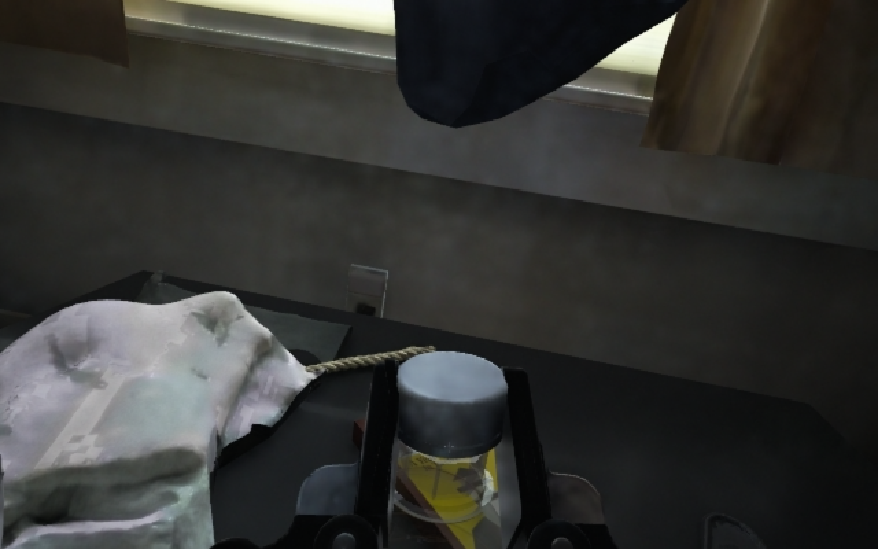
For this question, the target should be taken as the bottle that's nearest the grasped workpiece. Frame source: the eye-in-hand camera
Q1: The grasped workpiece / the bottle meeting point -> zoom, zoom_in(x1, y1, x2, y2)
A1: zoom_in(330, 320, 500, 490)
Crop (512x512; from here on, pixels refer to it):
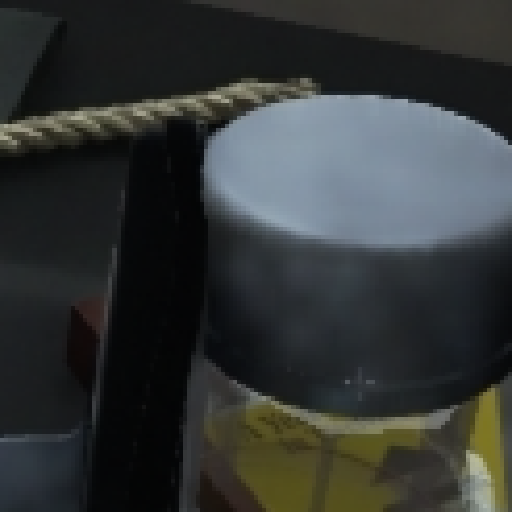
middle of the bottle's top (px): x=347, y=344
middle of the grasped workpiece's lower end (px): x=356, y=313
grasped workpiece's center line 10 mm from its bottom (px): x=364, y=207
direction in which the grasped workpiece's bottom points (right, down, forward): [-0.06, 0.96, 0.28]
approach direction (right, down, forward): [-0.16, 0.94, 0.31]
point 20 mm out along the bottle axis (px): x=388, y=134
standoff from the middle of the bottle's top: 2 mm
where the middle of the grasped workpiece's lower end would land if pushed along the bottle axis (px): x=352, y=334
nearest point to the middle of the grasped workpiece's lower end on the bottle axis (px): x=352, y=323

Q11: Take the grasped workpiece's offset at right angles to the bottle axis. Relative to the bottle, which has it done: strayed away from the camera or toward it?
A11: away

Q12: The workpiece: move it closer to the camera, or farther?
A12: Closer

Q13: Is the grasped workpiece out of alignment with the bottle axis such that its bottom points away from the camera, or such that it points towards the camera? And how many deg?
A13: towards, 1 degree
